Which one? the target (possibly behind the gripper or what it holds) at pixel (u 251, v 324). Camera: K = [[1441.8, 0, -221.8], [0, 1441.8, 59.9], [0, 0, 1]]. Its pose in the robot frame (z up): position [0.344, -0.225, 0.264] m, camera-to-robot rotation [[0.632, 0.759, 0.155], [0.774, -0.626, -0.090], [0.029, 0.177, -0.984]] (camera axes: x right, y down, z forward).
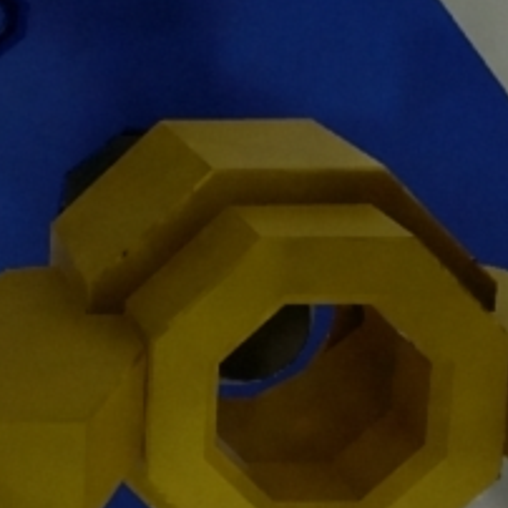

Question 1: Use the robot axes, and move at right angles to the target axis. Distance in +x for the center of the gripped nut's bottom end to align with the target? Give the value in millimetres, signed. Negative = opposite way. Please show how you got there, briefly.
Move right ≈ 4.3 mm, along [0.63, 0.77, 0.00]
Move down in the image ≈ 5.0 mm, along [0.77, -0.63, 0.00]
x: 4.3 × 0.63 + 5.0 × 0.77 = 6.6 mm
So: 6.6

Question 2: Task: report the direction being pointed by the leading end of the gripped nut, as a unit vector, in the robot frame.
[0.01, 0.03, -1.00]

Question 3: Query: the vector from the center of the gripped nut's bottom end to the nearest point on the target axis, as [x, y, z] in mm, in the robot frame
[6.6, 0.2, 0.0]

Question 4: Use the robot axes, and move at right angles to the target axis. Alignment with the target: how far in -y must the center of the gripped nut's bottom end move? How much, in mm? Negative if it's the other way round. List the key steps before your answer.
Move right ≈ 4.3 mm, along [0.63, 0.77, 0.00]
Move down in the image ≈ 5.0 mm, along [0.77, -0.63, 0.00]
y: 4.3 × 0.77 + 5.0 × -0.63 = 0.2 mm
So: -0.2

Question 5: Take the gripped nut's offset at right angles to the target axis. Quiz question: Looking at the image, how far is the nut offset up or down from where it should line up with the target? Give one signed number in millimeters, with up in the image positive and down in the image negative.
+5.0 mm

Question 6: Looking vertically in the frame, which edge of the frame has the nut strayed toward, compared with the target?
The top edge

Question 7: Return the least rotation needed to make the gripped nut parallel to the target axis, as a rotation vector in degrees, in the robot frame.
[-2, 1, 0]

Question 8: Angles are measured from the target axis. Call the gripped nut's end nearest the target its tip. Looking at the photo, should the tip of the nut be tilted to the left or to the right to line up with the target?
To the left.

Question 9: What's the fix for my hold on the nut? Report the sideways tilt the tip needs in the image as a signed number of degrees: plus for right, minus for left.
-2°

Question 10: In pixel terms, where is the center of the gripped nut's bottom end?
(224, 290)

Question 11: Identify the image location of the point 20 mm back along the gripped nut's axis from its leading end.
(297, 374)

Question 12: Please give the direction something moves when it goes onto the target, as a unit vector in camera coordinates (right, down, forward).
[-0.03, -0.18, 0.98]

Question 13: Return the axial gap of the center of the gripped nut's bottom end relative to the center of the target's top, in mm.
4.1

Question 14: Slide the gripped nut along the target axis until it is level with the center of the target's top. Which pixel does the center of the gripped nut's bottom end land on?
(211, 276)
